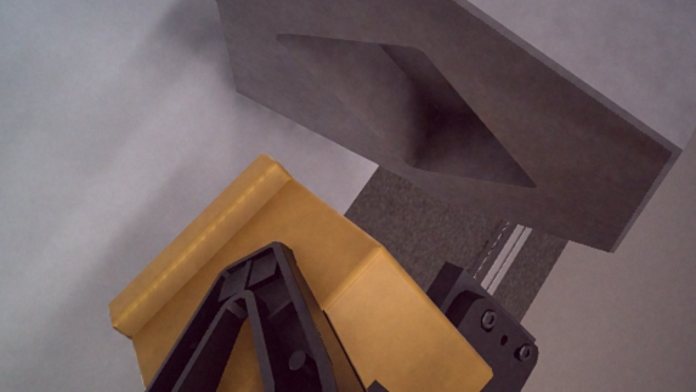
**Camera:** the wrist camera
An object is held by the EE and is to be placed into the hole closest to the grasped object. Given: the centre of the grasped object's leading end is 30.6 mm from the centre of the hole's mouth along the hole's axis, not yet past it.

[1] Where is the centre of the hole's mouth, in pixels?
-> (406, 115)

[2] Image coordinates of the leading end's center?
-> (380, 263)

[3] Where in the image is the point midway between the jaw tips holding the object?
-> (330, 330)

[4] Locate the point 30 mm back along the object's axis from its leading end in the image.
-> (277, 371)

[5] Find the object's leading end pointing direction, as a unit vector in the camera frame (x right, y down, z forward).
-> [0.70, -0.71, 0.12]

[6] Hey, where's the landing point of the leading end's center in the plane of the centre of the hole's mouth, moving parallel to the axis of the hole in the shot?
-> (454, 142)

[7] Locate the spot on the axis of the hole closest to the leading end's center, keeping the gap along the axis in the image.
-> (332, 232)

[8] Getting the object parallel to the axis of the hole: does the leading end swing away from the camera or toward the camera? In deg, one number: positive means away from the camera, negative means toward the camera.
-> 1

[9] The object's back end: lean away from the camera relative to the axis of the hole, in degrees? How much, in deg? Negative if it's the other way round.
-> 1

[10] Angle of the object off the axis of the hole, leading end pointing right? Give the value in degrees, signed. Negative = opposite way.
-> 12

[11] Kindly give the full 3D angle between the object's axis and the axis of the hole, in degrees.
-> 12°
